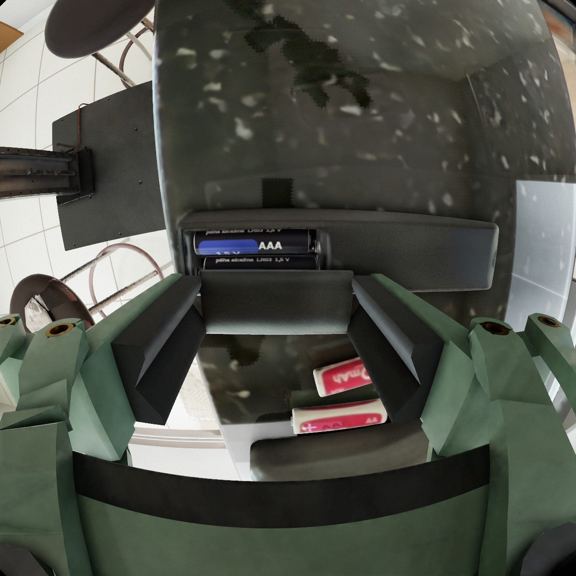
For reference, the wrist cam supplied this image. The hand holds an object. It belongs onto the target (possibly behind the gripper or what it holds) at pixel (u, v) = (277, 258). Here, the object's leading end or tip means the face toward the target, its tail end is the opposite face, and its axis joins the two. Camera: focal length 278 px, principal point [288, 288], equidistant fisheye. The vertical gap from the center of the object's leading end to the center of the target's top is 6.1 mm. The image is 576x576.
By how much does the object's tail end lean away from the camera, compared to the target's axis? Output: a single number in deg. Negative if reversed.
-1

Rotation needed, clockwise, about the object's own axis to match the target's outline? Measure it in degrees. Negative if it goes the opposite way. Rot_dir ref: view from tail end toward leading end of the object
-1

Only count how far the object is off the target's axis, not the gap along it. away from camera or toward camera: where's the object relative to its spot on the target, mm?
away from camera, 14.8 mm

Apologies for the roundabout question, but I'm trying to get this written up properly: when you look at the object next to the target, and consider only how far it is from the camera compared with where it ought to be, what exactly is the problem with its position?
It's too far from the camera

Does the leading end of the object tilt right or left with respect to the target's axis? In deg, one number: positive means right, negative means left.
0

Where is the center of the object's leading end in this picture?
[276, 302]

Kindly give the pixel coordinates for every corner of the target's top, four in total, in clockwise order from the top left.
[174, 222], [379, 221], [374, 294], [181, 296]

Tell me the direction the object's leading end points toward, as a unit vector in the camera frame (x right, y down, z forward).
[-0.04, -0.30, 0.95]

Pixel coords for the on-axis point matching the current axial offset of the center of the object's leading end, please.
[277, 261]

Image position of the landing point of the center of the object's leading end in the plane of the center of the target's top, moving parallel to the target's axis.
[276, 296]

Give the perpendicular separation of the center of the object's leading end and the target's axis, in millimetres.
14.8 mm
